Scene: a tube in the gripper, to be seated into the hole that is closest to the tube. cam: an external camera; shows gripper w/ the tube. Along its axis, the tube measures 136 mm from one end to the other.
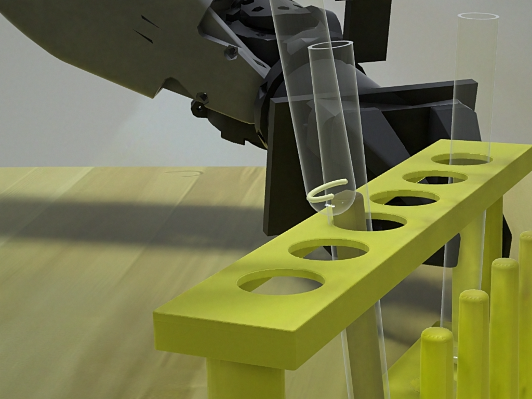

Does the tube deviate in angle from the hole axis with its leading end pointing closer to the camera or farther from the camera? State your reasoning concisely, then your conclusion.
If it were straight, the tube would be seen about 75° from end-on
It's seen about 67° from end-on
Its upper end leans 75 - 67 = 8° closer to the camera, so its leading end points farther from the camera
Answer: farther

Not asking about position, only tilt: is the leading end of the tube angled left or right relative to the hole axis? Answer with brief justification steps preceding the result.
Leading end at (335, 213)
50 mm back along its center line: (304, 43)
If it were straight, that would be at (334, 35)
The difference has a component of 29.9 px left
At about 3.71 px/mm, that's 29.9 / 3.71 = 8.1 mm
Its upper end leans asin(8.1 / 50) = 9° that way, so its leading end points right
Answer: right

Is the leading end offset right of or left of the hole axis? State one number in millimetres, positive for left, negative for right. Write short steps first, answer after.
Leading end at (335, 213), hole at (328, 249)
Gap along the axis ≈ 10.0 mm
Pushed straight in, it lands at (335, 247)
Its miss has a component of 6.6 px right
Scale that way ≈ 3.54 px/mm
Offset = 6.6 / 3.54 = 1.9 mm
Answer: -1.9
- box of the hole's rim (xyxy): [288, 237, 369, 261]
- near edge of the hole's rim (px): (328, 261)
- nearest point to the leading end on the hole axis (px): (328, 215)
